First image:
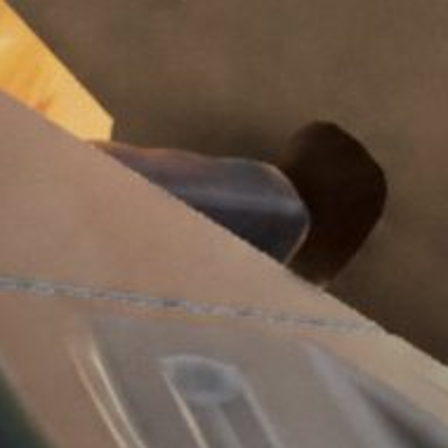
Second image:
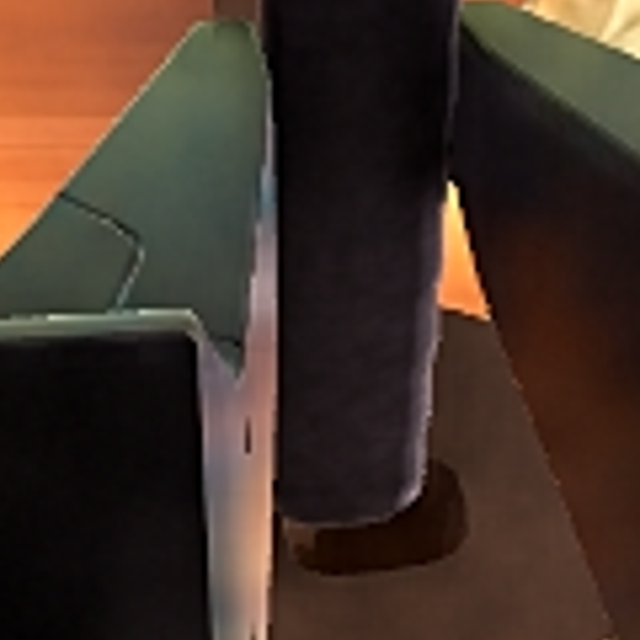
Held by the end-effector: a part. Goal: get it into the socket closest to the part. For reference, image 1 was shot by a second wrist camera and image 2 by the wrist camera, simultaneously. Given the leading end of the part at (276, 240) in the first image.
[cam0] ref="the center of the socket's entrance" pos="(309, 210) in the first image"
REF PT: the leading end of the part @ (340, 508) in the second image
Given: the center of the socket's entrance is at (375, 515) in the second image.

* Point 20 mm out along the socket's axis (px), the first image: (184, 244)
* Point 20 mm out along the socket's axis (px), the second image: (384, 412)
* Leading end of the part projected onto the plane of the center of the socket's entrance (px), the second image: (340, 519)
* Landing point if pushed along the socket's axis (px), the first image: (290, 236)

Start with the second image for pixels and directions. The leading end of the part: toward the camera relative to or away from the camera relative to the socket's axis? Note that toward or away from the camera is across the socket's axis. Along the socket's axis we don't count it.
Toward

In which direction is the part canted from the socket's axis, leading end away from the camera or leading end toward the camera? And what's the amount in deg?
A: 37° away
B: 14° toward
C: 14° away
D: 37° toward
B

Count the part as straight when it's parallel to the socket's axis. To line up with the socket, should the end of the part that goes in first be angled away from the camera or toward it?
away
